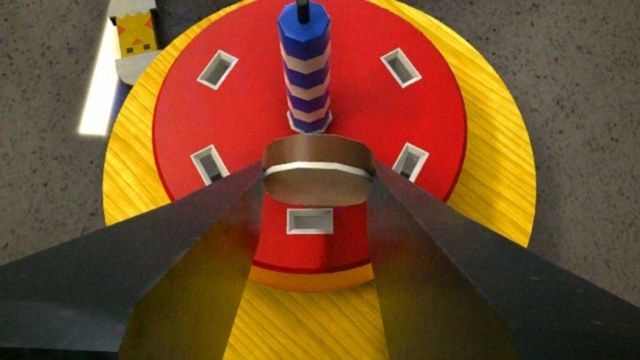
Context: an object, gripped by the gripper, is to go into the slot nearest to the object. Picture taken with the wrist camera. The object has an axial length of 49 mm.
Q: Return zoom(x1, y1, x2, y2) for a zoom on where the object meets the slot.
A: zoom(250, 130, 360, 240)
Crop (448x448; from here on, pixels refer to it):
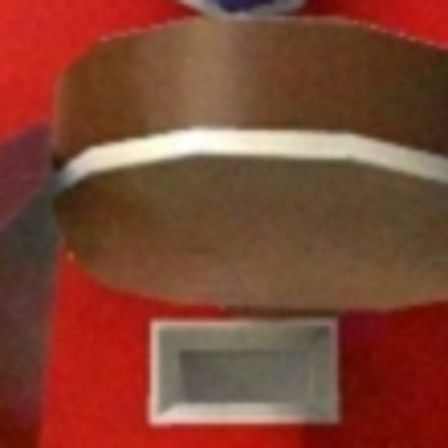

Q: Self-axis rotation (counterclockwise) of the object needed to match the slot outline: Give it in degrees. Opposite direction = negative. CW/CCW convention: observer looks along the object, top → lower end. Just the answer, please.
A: 2.9

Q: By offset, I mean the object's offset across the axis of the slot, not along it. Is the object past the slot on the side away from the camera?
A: Yes

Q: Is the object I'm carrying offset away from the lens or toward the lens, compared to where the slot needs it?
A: It's offset away from the lens.

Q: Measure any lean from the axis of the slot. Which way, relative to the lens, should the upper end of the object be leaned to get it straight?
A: Away from the lens

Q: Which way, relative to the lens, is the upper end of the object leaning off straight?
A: Toward the lens

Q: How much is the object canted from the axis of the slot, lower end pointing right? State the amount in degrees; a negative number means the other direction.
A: 0.7

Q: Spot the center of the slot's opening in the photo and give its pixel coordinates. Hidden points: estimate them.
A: [244, 371]

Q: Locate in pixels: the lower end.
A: [285, 307]

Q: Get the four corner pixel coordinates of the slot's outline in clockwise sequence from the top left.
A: [165, 334], [323, 332], [324, 408], [164, 410]

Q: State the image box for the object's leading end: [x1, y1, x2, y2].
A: [231, 293, 338, 322]

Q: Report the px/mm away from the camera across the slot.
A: 12.9

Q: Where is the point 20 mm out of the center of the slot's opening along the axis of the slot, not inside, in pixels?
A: [238, 284]

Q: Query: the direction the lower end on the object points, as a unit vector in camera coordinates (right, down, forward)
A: [0.01, 0.29, 0.96]

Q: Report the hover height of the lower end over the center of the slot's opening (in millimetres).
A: 1.6 mm

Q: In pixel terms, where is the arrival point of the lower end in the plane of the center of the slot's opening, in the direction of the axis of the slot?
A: [285, 314]

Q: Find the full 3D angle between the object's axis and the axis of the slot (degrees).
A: 4.4°
